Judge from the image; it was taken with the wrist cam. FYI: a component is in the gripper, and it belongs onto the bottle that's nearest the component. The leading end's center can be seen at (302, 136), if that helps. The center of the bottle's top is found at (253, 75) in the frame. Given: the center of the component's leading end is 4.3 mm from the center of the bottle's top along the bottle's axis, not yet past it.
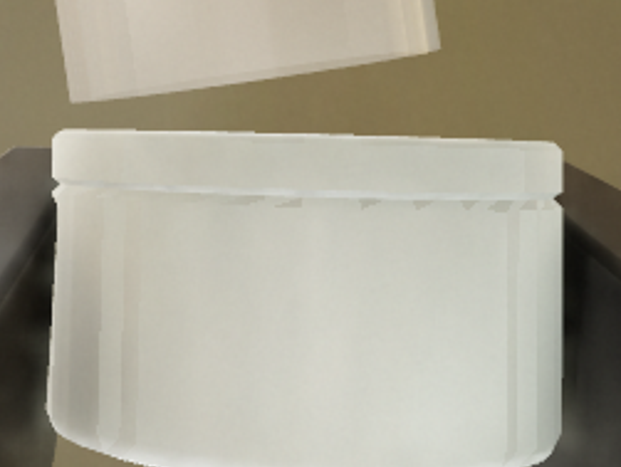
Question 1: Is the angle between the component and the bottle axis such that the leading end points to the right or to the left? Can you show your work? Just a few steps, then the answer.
Leading end at (302, 136)
10 mm back along its center line: (299, 292)
If it were straight, that would be at (324, 289)
The difference has a component of 25.1 px to the left
At about 15.56 px/mm, that's 25.1 / 15.56 = 1.6 mm
Its rear end leans asin(1.6 / 10) = 9° that way, so its leading end points to the right
Final answer: right
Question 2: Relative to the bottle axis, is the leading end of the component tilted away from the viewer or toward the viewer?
away
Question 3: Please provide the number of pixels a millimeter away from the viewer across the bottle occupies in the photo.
0.4
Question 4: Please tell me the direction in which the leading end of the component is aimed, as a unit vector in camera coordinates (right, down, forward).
[0.03, -1.00, 0.08]
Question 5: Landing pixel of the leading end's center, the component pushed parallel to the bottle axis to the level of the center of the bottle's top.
(292, 71)
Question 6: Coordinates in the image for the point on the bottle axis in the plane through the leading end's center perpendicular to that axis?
(262, 139)
